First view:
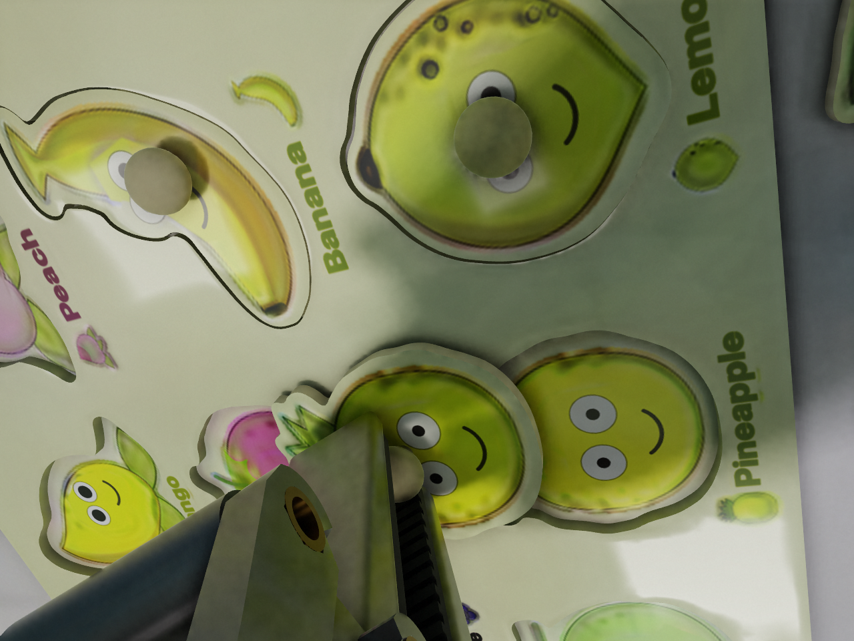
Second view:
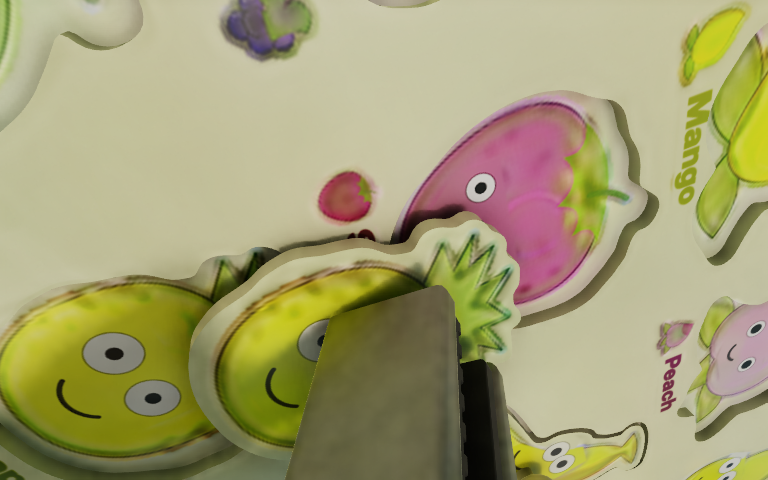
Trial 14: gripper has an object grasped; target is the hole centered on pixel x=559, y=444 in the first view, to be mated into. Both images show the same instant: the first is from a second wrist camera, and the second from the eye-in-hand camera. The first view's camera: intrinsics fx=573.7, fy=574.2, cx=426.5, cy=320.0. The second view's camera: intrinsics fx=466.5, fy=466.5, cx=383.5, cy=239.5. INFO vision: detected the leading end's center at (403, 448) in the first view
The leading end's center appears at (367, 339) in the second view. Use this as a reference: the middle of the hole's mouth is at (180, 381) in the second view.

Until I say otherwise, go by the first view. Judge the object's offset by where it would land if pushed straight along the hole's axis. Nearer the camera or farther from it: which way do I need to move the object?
Nearer the camera.
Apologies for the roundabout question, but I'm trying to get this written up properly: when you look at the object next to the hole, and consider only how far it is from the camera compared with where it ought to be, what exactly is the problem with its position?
It's too far from the camera
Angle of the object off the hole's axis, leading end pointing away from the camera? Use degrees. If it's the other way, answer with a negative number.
-1
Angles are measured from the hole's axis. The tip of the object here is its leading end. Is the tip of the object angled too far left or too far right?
Too far right
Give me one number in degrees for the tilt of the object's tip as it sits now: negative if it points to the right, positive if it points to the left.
-2°
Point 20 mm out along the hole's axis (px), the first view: (558, 509)
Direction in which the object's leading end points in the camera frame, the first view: [0.24, -0.42, 0.88]
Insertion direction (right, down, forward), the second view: [-0.25, -0.50, 0.83]
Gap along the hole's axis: 1.9 mm
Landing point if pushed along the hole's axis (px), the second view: (365, 332)
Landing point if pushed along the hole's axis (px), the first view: (405, 443)
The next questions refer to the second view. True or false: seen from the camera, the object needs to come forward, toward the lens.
False
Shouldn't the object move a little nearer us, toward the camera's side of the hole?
No
